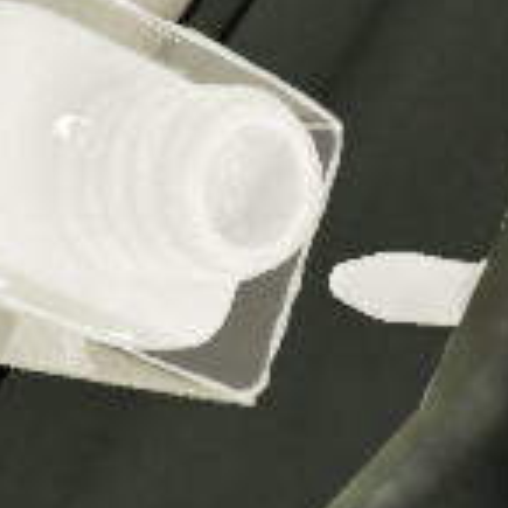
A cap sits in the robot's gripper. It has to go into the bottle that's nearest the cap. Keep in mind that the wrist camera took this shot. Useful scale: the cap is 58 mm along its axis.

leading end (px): (346, 280)
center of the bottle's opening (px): (256, 186)
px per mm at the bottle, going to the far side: 13.5
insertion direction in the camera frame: [-0.73, 0.04, 0.69]
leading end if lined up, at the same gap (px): (420, 195)
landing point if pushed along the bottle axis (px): (183, 266)
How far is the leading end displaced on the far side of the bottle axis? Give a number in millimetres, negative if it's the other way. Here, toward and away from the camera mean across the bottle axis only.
-5
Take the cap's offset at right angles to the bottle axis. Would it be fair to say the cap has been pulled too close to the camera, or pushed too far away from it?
pulled
